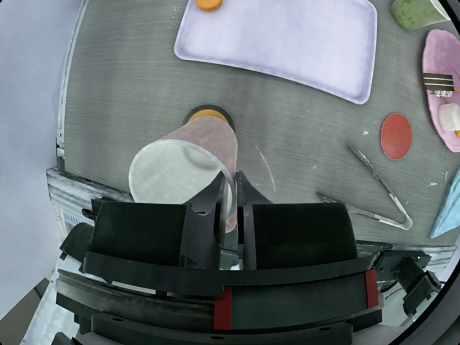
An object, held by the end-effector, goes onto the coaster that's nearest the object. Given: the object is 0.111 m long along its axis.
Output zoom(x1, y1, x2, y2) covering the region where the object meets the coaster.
zoom(150, 80, 290, 220)
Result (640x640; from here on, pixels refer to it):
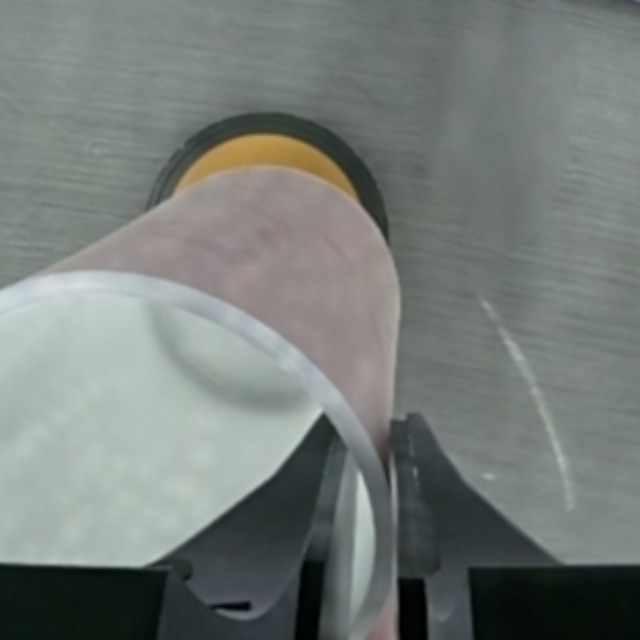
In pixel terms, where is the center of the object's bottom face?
(270, 288)
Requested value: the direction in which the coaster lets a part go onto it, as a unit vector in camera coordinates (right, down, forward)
[0.11, -0.26, 0.96]
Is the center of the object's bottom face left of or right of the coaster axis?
right
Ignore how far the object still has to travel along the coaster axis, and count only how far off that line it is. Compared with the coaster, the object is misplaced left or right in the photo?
Right
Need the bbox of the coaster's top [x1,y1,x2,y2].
[142, 111, 388, 361]
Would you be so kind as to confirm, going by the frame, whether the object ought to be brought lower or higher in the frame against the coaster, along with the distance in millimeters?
Higher, 10 mm
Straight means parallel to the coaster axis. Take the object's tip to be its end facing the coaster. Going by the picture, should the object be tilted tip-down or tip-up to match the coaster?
tip-down
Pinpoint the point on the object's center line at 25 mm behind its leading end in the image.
(249, 323)
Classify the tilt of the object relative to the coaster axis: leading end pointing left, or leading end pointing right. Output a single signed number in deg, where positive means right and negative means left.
0
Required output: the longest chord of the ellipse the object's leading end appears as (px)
251
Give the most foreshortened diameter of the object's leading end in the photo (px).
231
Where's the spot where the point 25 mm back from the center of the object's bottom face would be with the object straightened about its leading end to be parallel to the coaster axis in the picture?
(248, 301)
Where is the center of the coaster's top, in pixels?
(262, 238)
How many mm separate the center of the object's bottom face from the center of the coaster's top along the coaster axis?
Hard to tell when looking along the axis: probably 32 to 63 mm. A look from the side would settle it.
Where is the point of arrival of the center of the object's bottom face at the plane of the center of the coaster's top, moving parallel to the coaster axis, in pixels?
(309, 267)
